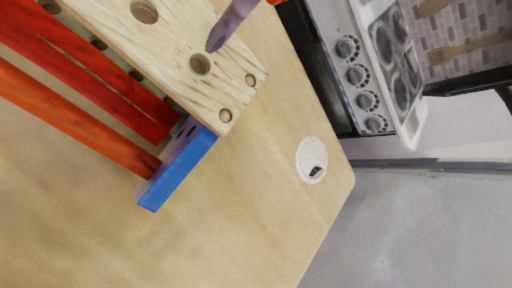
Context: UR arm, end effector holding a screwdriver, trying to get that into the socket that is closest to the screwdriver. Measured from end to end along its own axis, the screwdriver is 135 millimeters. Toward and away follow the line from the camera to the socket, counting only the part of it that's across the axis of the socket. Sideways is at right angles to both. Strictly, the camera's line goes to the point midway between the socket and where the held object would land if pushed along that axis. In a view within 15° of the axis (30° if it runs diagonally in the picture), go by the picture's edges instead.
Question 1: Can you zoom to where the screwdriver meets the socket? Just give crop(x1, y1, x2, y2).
crop(160, 0, 260, 100)
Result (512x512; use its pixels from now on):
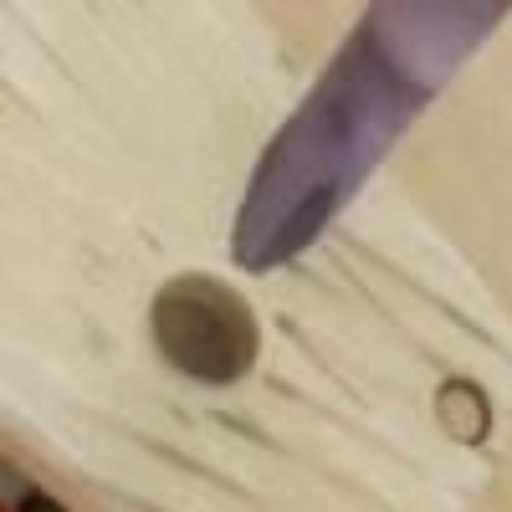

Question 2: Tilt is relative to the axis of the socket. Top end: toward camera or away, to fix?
toward

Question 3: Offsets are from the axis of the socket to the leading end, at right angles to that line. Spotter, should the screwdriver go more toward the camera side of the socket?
Yes

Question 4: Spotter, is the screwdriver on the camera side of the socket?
No
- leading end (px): (245, 257)
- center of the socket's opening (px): (207, 326)
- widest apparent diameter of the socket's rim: 123 px
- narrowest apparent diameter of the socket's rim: 96 px
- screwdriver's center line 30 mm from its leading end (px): (372, 92)
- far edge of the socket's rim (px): (238, 289)
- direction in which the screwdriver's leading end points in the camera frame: [-0.60, 0.16, 0.78]
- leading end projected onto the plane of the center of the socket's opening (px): (206, 305)
